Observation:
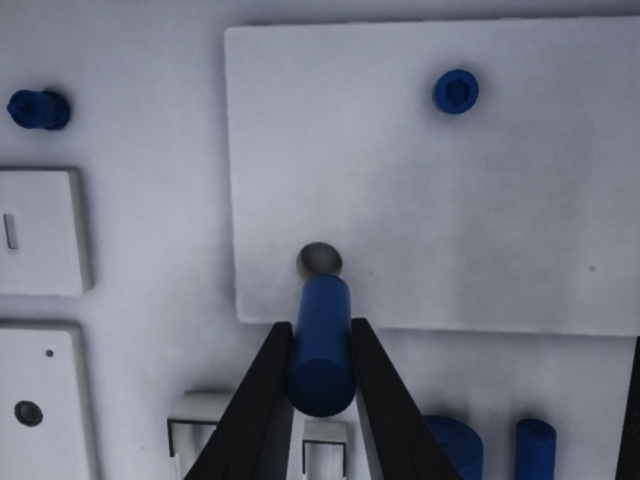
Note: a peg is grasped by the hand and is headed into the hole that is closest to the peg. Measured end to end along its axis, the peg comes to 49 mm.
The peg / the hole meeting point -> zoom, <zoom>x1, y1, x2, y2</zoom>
<zoom>210, 190, 460, 440</zoom>
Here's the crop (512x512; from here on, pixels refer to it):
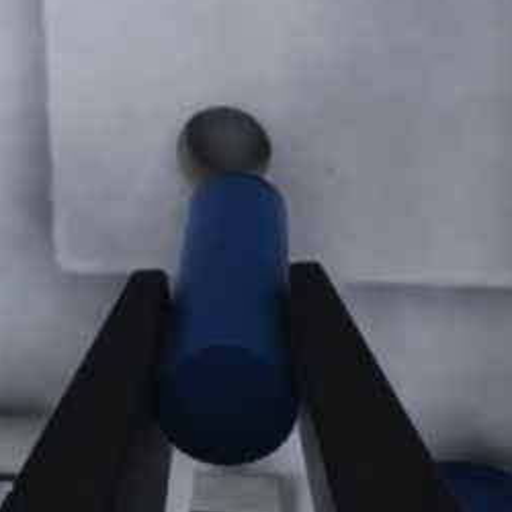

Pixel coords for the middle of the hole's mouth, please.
(223, 152)

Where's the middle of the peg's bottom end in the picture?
(237, 217)

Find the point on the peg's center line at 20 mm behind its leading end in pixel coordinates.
(233, 280)

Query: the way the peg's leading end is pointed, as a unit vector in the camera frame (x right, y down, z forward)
[0.04, -0.33, 0.94]

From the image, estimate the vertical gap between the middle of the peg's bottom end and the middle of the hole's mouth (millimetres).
20.8 mm

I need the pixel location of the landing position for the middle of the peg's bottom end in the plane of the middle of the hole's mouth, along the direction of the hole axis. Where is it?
(247, 177)

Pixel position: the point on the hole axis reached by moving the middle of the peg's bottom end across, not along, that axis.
(209, 189)

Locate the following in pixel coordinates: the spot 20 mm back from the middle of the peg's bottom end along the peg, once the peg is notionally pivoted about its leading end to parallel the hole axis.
(224, 265)

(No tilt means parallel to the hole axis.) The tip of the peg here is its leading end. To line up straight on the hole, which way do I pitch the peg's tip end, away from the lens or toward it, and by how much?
Away from the lens, 4.9°

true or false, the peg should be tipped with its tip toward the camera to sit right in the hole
false

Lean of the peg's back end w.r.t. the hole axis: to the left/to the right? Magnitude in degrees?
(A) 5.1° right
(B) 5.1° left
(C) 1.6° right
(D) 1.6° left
A

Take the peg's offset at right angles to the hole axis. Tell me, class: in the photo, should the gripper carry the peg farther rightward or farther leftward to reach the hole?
It should carry it farther leftward.

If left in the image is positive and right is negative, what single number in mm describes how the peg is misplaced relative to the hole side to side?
-5.4 mm

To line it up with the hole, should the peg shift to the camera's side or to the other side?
the camera's side
